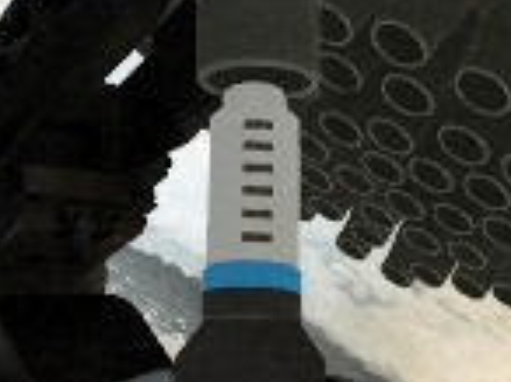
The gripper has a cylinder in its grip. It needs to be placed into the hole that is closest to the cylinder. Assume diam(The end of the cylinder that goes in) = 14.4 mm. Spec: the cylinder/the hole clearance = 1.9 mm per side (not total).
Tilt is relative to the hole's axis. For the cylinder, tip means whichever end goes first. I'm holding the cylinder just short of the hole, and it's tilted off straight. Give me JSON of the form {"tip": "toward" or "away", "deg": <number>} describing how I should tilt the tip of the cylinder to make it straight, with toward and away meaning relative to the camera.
{"tip": "toward", "deg": 8}

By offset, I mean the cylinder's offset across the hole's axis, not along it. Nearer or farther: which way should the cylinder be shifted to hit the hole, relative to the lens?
Farther
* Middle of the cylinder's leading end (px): [254, 95]
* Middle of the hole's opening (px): [258, 83]
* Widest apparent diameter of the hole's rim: 107 px
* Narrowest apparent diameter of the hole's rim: 34 px
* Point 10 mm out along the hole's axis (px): [257, 138]
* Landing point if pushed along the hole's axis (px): [254, 76]
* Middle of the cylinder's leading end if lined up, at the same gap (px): [258, 101]
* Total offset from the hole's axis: 4 mm
